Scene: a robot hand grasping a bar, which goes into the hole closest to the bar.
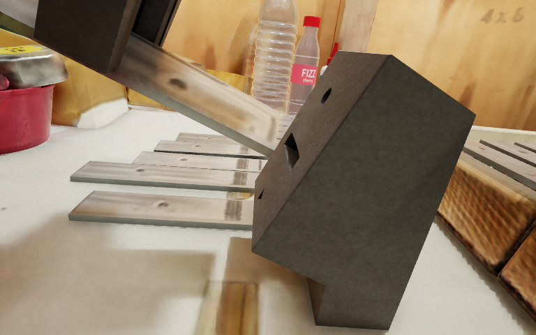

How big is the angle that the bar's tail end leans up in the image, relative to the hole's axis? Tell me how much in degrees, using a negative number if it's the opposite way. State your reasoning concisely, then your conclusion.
Leading end at (275, 133)
50 mm back along its center line: (176, 81)
If it were straight, that would be at (178, 78)
The difference has a component of 3.7 px down in the image
At about 2.29 px/mm, that's 3.7 / 2.29 = 1.6 mm
Its tail end leans asin(1.6 / 50) = 2° that way, so its leading end points up in the image
Final answer: -2
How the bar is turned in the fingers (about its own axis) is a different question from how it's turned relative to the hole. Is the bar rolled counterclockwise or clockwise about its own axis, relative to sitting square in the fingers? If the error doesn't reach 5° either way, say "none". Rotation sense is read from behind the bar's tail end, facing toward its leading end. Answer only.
clockwise
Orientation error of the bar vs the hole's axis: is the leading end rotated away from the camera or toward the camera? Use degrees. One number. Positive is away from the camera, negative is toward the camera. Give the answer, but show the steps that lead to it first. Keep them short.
If it were straight, the bar would be seen about 79° from end-on
It's seen about 78° from end-on
Its tail end leans 79 - 78 = 1° toward the camera, so its leading end points away from the camera
Final answer: 1
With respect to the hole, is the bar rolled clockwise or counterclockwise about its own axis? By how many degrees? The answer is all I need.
clockwise, 18°
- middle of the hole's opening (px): (291, 149)
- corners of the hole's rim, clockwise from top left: (292, 131), (300, 156), (289, 171), (283, 144)
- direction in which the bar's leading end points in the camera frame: [0.87, 0.43, 0.23]
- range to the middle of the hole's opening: 13.5 cm
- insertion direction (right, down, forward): [0.86, 0.46, 0.22]
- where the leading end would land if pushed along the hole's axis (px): (292, 142)
